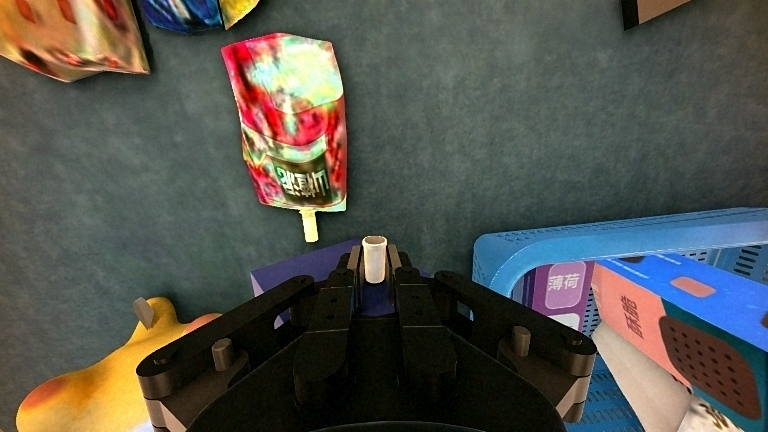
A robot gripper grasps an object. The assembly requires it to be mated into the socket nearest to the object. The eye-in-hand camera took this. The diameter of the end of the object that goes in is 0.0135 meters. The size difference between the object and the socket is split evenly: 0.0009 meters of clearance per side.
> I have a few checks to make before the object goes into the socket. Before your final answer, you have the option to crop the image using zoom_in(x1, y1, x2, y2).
zoom_in(330, 200, 440, 310)
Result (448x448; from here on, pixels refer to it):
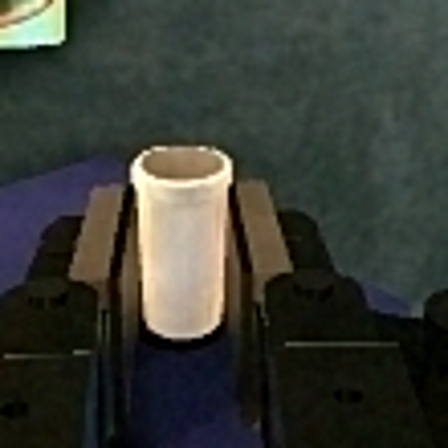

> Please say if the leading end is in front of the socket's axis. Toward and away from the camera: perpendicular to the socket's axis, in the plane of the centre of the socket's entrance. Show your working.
Leading end at (182, 318), socket at (180, 325)
Gap along the axis ≈ 4.7 mm
Pushed straight in, it lands at (183, 343)
Its miss has a component of 18.1 px toward the viewer
Scale that way ≈ 3.38 px/mm
Offset = 18.1 / 3.38 = 5.4 mm
=> yes

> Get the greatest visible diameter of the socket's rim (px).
90 px

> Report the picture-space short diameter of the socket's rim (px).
50 px

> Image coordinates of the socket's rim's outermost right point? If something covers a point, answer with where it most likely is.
(225, 324)

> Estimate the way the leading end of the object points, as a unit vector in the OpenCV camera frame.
[-0.01, 0.95, 0.32]

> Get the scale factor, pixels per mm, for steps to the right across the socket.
5.9
